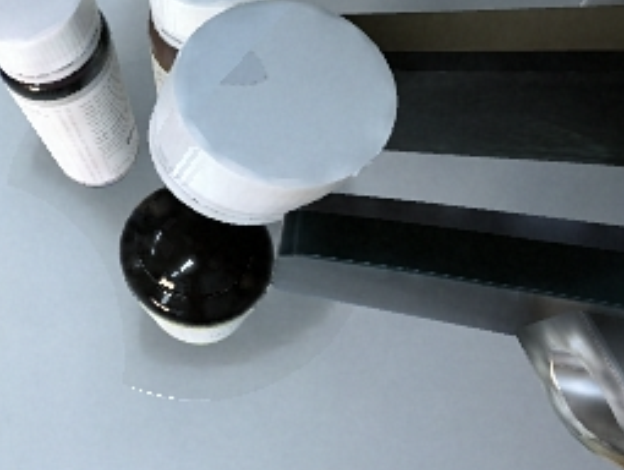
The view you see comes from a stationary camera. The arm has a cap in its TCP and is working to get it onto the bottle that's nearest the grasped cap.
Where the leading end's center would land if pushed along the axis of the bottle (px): (232, 177)
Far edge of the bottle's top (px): (196, 185)
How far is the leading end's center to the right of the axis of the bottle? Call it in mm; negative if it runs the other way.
4.7
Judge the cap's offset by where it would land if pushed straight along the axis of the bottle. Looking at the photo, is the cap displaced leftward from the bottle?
No
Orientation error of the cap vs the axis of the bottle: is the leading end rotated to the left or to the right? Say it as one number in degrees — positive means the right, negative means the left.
-13
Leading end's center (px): (238, 139)
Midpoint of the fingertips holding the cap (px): (293, 162)
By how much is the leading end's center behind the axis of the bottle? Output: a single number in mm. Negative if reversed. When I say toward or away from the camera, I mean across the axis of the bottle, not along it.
9.6
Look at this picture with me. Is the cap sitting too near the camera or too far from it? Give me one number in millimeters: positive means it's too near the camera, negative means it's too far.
-9.6 mm
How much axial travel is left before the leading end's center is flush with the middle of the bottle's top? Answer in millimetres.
Unclear when looking along the axis: probably 7 to 18 mm. A look from the side would help.
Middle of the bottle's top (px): (192, 238)
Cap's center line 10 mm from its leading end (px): (269, 103)
